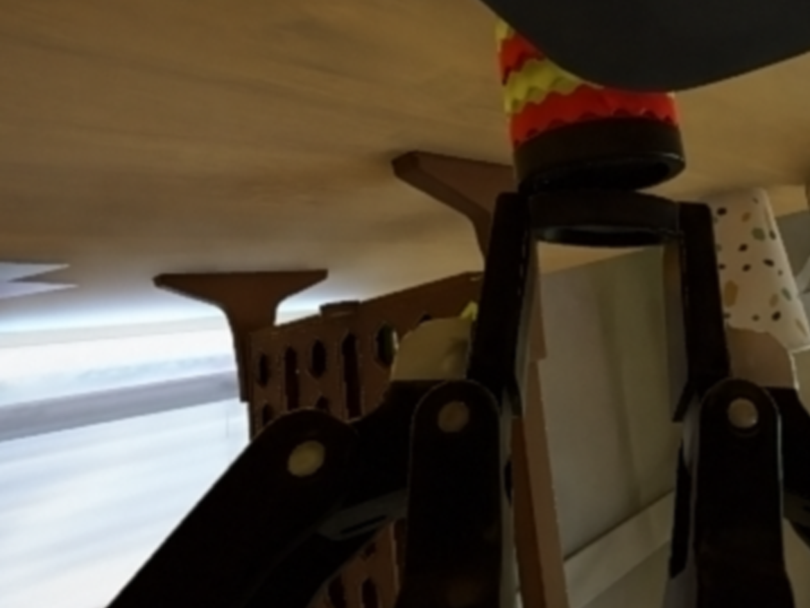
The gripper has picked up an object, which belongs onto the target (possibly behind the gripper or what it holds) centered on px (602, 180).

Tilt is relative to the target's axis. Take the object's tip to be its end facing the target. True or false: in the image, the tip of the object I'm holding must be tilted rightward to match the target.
False
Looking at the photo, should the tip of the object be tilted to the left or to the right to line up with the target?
To the left.
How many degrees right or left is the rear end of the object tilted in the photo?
10.6° left.
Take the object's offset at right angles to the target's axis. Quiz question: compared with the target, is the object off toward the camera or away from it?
Away from it
